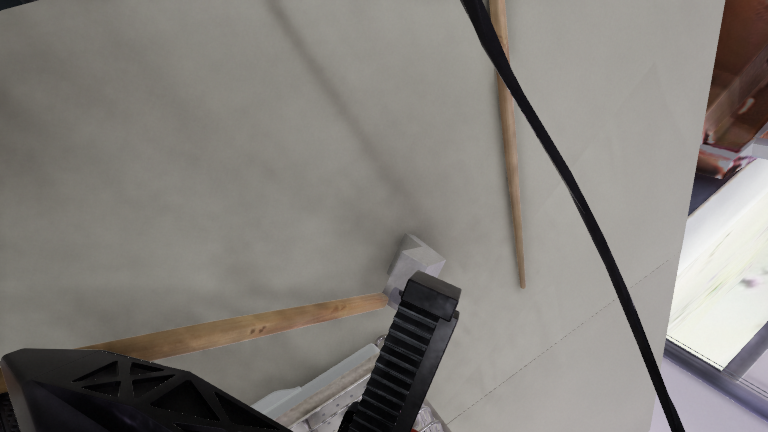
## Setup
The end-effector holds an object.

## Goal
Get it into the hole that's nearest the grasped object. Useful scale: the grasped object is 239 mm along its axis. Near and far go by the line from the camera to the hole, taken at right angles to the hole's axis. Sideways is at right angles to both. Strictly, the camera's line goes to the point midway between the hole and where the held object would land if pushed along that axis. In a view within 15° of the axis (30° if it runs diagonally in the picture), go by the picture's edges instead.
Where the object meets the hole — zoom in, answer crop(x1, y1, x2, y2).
crop(330, 240, 430, 340)
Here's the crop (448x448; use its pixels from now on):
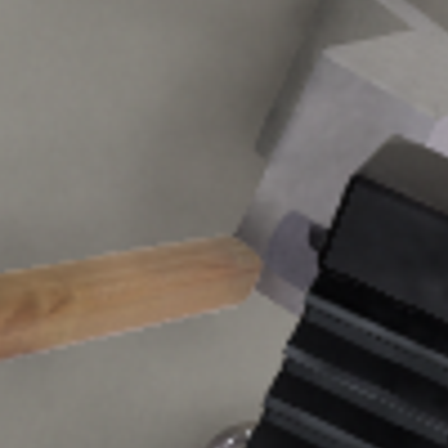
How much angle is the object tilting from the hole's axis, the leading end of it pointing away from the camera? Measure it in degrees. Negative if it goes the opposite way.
-7
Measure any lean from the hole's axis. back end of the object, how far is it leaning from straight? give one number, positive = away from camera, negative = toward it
+7°
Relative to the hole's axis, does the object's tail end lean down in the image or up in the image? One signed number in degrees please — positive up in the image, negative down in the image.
7
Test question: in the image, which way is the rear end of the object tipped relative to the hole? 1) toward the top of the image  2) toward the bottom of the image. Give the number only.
1
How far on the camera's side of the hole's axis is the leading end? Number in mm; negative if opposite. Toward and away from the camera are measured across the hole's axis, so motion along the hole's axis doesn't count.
-8
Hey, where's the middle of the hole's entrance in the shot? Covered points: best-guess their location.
(301, 252)
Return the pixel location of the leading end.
(239, 268)
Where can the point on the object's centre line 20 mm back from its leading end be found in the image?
(143, 287)
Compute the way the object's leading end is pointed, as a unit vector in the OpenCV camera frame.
[0.55, 0.06, 0.83]
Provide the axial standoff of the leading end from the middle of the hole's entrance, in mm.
1
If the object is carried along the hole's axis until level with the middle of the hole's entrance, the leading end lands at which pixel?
(242, 266)
